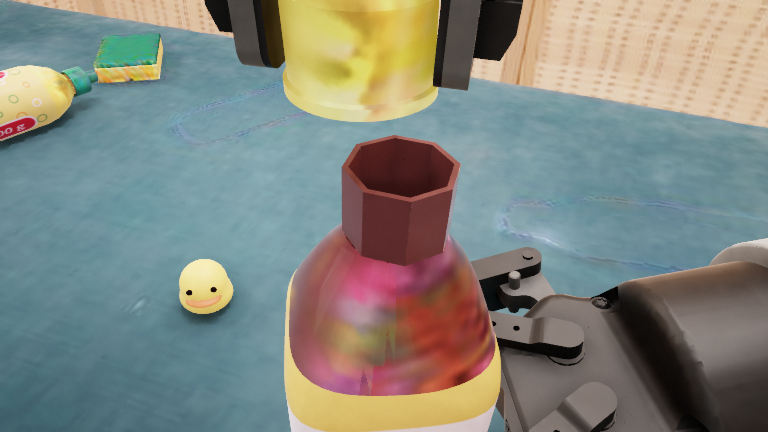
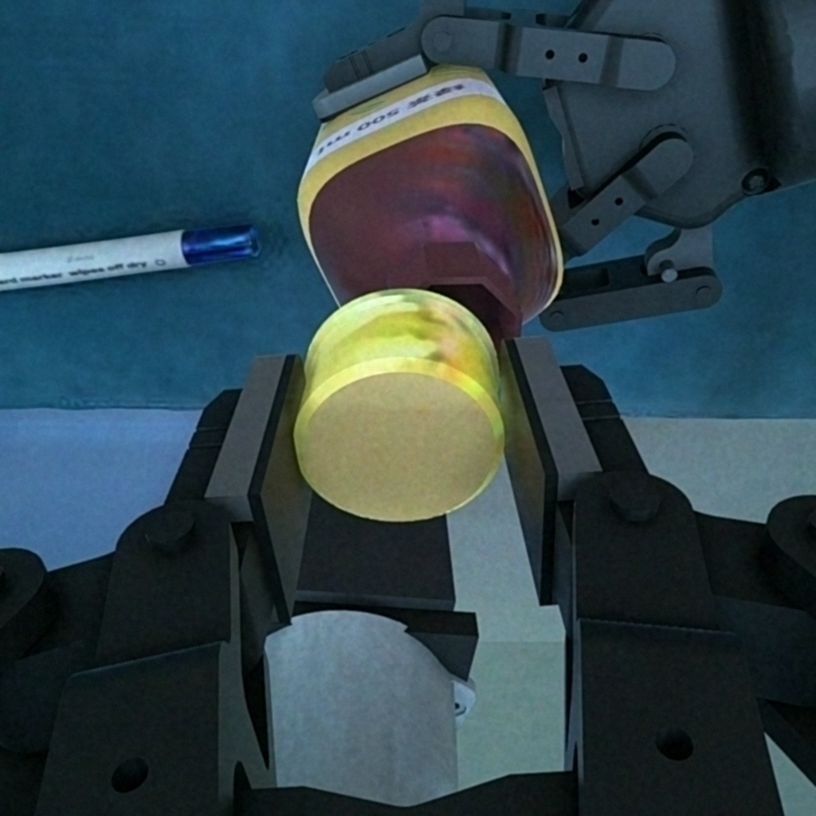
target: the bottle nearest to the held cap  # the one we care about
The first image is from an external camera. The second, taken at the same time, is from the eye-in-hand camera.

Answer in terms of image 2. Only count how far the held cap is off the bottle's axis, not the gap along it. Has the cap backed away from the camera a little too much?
No
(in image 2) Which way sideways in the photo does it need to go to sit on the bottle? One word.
right
